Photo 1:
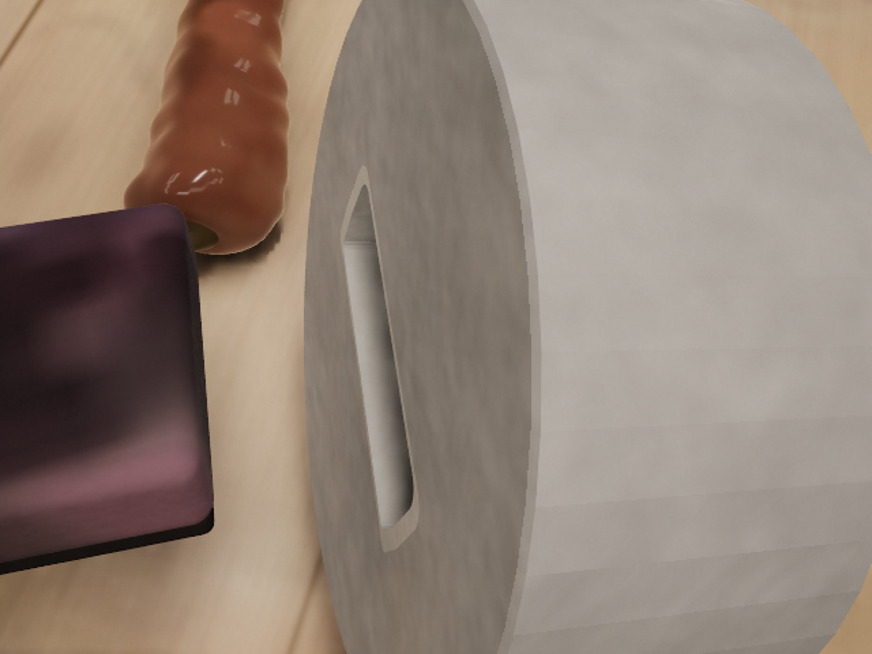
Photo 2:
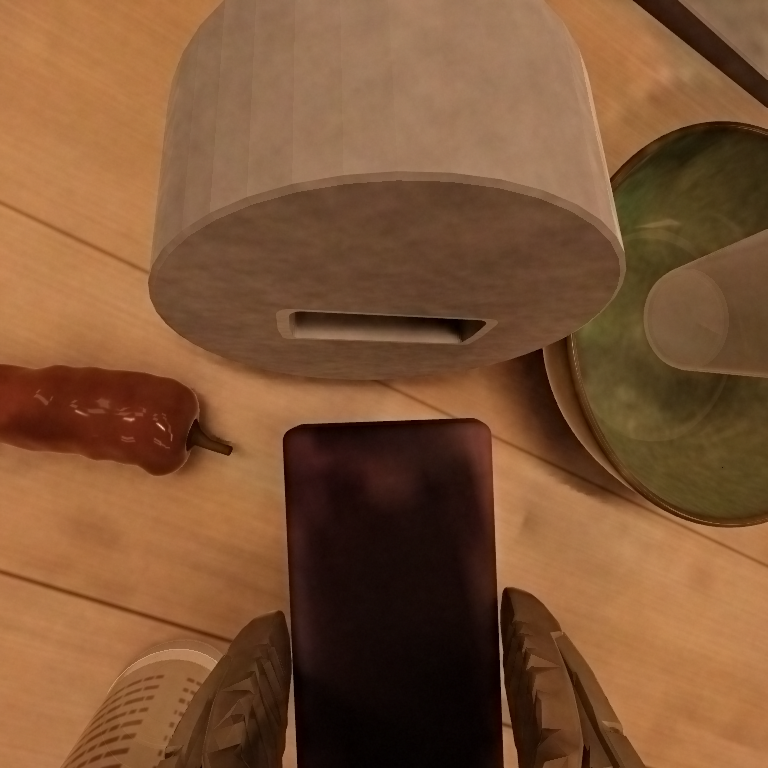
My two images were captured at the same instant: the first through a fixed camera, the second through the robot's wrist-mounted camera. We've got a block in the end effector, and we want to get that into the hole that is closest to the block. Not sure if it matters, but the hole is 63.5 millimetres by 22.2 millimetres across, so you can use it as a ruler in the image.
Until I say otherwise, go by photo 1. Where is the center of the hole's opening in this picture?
(374, 352)

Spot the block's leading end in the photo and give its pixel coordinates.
(201, 353)

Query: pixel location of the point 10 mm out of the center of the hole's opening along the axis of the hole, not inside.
(320, 353)

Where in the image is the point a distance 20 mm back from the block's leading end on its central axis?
(83, 373)

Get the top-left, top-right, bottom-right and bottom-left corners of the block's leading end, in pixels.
(182, 198), (203, 272), (223, 533), (198, 466)

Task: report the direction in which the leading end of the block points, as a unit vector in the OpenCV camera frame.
[0.98, -0.17, 0.14]

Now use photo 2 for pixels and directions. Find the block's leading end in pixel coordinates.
(386, 421)

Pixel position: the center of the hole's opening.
(387, 329)

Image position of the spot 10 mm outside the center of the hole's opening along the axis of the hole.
(388, 358)

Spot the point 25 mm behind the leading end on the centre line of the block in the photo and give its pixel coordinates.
(389, 500)

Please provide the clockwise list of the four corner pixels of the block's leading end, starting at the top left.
(282, 429), (299, 421), (476, 415), (489, 422)

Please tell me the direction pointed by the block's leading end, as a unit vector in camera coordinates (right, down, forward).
[-0.04, -1.00, -0.01]

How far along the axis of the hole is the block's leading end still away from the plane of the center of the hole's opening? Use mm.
30.7 mm

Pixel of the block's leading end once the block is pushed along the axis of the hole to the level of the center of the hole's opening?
(382, 331)

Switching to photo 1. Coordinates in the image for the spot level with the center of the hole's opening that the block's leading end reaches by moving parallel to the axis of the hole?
(370, 350)

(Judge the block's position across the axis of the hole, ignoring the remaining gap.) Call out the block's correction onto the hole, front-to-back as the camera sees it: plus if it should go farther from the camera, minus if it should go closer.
-2.3 mm

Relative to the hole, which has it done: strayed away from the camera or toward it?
away

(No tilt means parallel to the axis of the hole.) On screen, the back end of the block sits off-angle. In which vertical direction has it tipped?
Down

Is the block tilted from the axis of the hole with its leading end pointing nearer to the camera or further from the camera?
Nearer

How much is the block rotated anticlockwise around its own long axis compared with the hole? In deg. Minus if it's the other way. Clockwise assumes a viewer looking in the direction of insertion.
15
